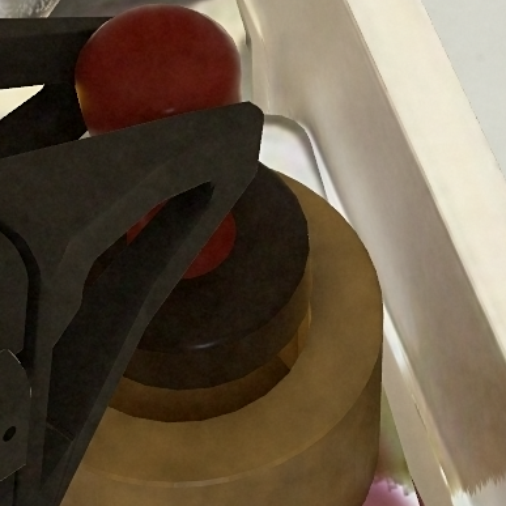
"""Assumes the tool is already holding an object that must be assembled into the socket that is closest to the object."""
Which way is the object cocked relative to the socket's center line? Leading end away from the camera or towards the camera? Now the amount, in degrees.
2.5° away
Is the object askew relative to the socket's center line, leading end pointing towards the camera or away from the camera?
away
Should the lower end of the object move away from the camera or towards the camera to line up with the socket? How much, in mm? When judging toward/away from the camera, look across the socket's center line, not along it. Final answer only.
1.7 mm towards
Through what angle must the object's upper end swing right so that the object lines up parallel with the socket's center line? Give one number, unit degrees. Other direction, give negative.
+3.0
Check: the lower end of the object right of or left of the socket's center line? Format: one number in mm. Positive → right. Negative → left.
+2.0
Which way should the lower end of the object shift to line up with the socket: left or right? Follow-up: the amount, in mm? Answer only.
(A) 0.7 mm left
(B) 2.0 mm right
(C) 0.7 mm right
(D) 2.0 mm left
D
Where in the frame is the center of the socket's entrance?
(179, 311)
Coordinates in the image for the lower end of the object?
(189, 286)
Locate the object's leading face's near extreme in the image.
(194, 392)
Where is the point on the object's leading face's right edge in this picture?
(313, 276)
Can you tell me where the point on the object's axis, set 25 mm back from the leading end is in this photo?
(177, 207)
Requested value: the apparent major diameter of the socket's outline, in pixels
264
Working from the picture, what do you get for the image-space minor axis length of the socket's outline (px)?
215
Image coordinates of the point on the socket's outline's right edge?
(311, 304)
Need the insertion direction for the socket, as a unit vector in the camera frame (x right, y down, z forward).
[0.02, 0.59, 0.81]
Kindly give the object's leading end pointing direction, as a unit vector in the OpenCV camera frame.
[0.07, 0.55, 0.83]
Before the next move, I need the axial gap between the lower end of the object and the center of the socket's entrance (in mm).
5.2
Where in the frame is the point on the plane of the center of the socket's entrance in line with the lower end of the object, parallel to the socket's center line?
(189, 303)
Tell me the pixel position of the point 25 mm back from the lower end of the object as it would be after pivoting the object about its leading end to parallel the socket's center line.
(184, 201)
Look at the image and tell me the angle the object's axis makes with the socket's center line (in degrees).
3.8
